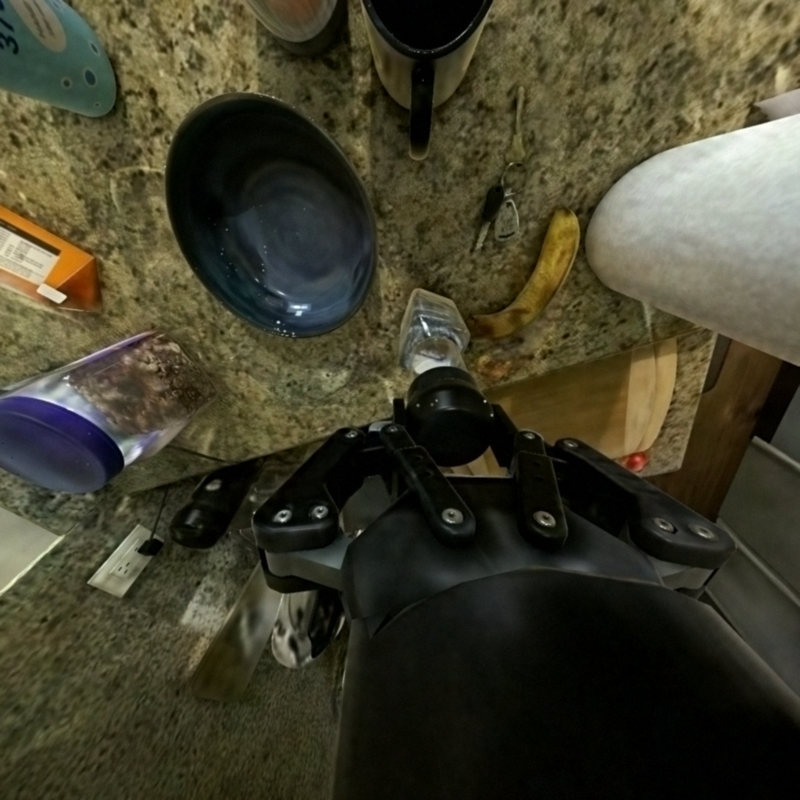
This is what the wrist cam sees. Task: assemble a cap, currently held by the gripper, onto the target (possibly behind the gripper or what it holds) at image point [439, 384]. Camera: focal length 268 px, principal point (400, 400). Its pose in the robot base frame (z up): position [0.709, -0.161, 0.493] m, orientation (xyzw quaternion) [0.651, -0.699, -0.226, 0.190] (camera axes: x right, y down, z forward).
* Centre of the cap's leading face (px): (442, 397)
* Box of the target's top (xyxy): [411, 358, 468, 407]
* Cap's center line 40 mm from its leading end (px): (450, 438)
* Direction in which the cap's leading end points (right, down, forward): [0.02, -0.58, 0.82]
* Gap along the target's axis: 22.3 mm
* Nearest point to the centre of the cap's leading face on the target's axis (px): (442, 401)
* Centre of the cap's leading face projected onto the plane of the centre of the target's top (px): (439, 380)
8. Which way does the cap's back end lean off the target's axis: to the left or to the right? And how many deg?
0°
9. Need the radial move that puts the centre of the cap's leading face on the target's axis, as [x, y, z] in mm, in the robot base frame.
[-3.0, 0.0, 0.0]
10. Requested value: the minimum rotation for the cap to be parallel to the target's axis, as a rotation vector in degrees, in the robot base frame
[-1, 1, 0]
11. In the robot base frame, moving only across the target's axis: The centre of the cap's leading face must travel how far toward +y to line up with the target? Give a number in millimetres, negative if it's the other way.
0.0
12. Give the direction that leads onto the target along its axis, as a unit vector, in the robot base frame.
[0.00, 0.00, -1.00]
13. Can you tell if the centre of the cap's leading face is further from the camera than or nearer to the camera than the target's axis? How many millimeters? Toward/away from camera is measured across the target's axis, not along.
Nearer, 3.0 mm
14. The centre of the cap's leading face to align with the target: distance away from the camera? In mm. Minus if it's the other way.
3.0
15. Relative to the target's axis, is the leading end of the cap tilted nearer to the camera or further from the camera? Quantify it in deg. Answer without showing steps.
Nearer, 1°
